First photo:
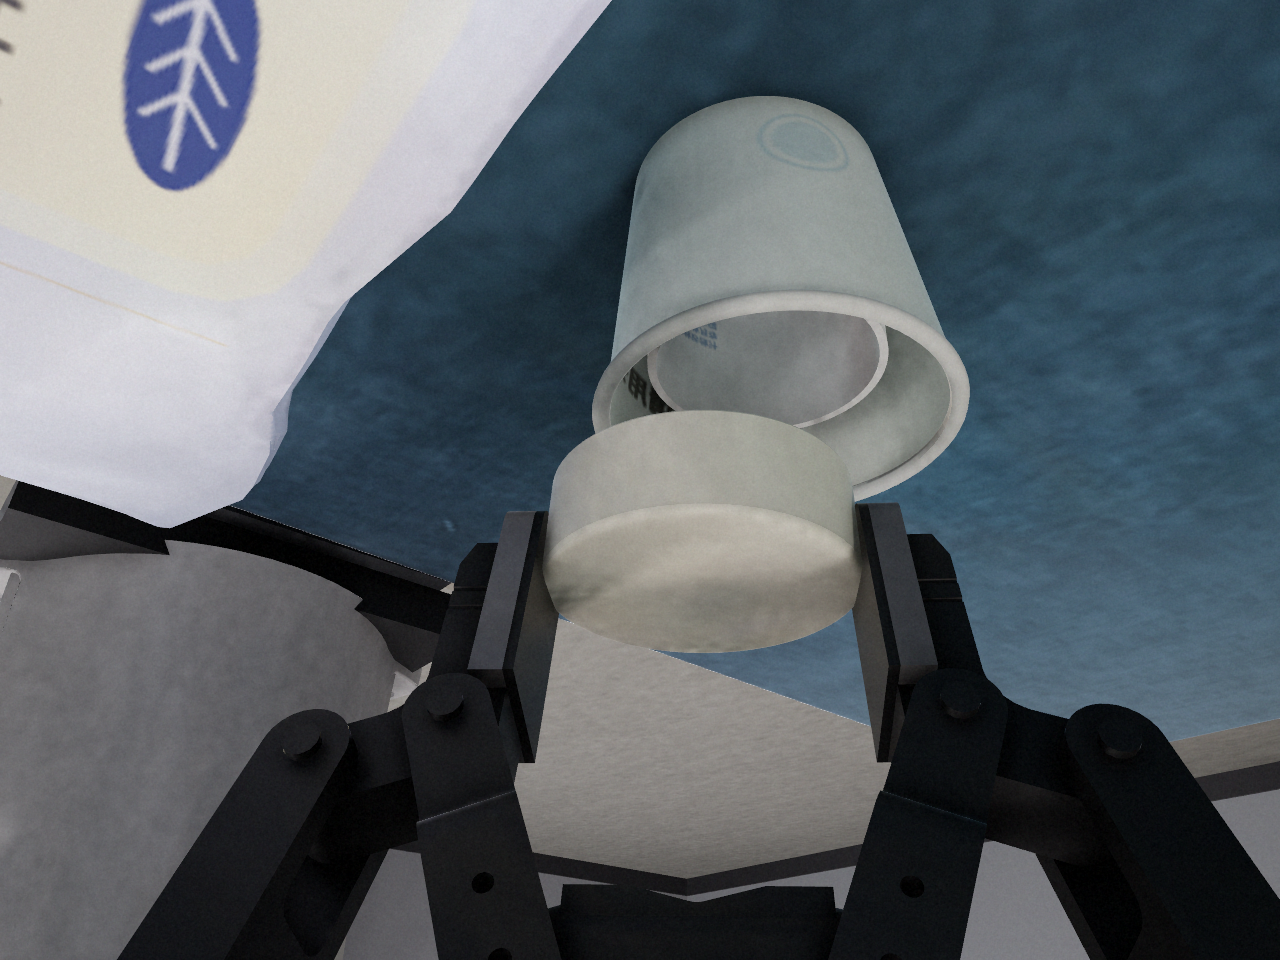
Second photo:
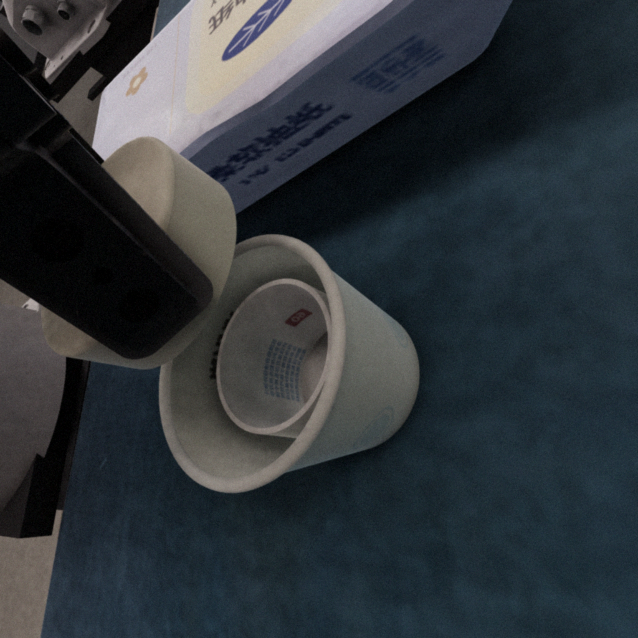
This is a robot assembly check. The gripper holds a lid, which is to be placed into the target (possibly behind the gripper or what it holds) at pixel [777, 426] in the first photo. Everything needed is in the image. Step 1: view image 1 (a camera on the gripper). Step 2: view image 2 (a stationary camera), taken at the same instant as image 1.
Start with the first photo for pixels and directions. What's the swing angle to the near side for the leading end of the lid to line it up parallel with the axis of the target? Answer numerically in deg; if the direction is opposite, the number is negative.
+0.6
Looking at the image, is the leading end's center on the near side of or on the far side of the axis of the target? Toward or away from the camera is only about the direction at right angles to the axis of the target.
Near side
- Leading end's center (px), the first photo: (700, 496)
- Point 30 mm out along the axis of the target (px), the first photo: (786, 561)
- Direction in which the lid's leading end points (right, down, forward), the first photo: [0.03, -0.85, 0.53]
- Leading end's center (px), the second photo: (168, 270)
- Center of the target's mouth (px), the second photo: (234, 353)
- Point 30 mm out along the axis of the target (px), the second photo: (137, 326)
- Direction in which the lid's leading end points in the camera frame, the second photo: [0.61, 0.28, 0.74]
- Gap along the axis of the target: 22.0 mm
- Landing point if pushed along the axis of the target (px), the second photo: (231, 296)
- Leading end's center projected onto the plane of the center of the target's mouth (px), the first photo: (699, 396)
